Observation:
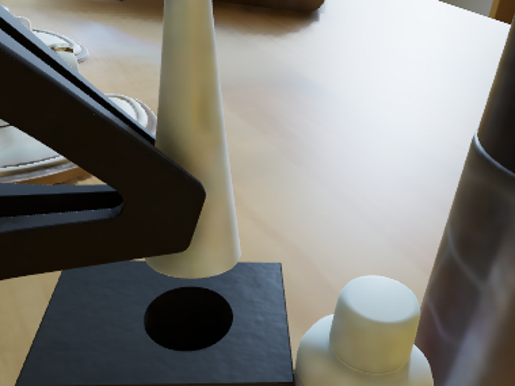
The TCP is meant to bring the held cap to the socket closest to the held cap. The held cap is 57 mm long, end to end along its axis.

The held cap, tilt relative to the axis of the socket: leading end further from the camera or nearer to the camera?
Nearer
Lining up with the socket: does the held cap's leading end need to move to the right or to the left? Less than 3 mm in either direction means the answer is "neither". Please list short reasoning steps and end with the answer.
Leading end at (193, 257), socket at (188, 316)
Gap along the axis ≈ 20.6 mm
Pushed straight in, it lands at (195, 321)
Its miss has a component of 6.6 px to the right
Scale that way ≈ 3.95 px/mm
Offset = 6.6 / 3.95 = 1.7 mm
So: neither
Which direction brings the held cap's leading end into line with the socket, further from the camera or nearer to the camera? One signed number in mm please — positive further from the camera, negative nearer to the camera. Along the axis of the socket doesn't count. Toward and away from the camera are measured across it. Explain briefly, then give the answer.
Leading end at (193, 257), socket at (188, 316)
Gap along the axis ≈ 20.6 mm
Pushed straight in, it lands at (195, 321)
Its miss has a component of 4.8 px nearer to the camera
Scale that way ≈ 2.68 px/mm
Offset = 4.8 / 2.68 = 1.8 mm
So: +1.8
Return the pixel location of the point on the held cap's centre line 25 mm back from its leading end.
(191, 151)
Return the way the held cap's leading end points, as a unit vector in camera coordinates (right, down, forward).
[-0.06, 0.91, 0.42]
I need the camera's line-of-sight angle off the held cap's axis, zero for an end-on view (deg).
65
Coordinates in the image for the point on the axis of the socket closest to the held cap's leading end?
(185, 252)
